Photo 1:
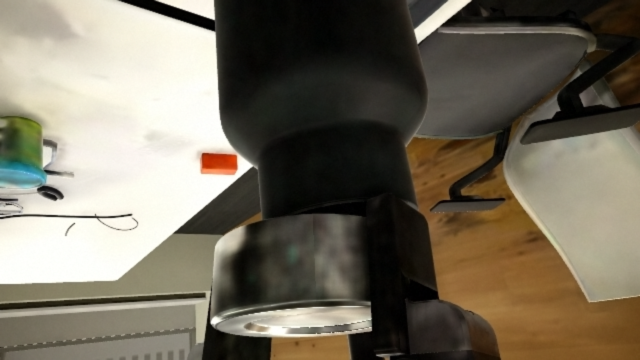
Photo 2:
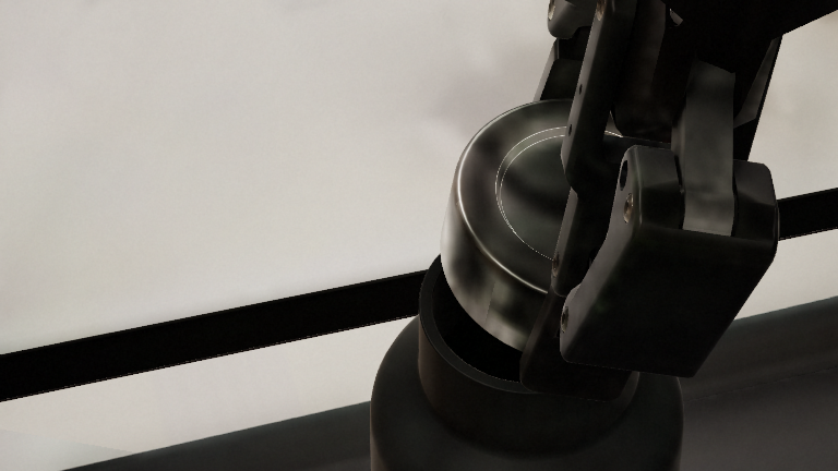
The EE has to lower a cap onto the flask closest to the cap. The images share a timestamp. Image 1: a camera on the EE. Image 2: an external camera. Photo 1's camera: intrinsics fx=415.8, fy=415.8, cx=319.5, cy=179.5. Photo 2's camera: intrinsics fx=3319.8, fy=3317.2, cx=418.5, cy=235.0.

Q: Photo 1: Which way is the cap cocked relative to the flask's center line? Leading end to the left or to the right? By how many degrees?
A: Right, 4 degrees
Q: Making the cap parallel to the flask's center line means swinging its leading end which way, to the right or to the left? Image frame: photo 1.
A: Left
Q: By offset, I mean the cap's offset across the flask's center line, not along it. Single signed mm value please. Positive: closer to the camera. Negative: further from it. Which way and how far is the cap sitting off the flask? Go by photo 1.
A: 3
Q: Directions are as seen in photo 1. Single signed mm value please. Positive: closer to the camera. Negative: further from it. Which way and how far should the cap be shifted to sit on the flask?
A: -3
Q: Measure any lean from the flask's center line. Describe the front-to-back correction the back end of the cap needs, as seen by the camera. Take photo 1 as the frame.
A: Leaning away from the camera
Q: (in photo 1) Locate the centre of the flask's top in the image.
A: (340, 223)
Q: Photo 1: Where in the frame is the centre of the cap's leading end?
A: (311, 248)
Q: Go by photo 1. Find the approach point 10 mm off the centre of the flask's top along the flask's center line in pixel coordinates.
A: (345, 255)
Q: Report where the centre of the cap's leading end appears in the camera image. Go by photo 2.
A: (569, 260)
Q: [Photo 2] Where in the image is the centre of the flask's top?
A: (531, 303)
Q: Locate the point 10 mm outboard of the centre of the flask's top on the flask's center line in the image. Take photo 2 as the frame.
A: (532, 274)
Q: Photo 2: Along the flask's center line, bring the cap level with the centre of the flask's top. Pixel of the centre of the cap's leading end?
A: (568, 281)
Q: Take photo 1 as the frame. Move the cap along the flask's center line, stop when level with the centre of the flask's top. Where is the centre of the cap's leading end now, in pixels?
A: (309, 225)
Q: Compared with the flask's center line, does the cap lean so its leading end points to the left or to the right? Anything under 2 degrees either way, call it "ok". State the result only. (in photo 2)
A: Left
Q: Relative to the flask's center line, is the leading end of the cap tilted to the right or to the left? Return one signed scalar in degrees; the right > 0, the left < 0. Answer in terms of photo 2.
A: -8
